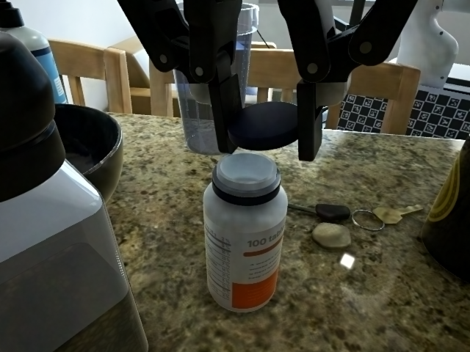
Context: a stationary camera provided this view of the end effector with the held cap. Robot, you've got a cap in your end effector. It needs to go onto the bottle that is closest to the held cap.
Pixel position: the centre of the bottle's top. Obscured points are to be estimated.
(246, 166)
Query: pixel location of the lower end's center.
(266, 129)
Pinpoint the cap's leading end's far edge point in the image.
(266, 112)
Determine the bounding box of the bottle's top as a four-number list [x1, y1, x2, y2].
[216, 151, 277, 183]
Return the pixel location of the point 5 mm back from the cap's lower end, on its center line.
(265, 120)
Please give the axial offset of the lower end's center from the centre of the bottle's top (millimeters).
22.7 mm
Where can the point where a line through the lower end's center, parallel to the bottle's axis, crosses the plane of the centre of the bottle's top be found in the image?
(263, 167)
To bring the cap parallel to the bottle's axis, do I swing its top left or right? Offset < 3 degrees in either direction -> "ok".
Right
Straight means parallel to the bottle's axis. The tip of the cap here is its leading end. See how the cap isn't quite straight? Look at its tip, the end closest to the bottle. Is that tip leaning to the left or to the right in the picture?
Right
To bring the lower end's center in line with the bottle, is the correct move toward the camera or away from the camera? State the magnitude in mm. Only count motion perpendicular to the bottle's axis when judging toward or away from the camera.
Away, 0.1 mm
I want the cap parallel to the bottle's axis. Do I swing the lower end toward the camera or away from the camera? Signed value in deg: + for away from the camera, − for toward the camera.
-5
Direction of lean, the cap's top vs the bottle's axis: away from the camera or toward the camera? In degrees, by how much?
Toward, 5 degrees
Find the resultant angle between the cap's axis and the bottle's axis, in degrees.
12 degrees
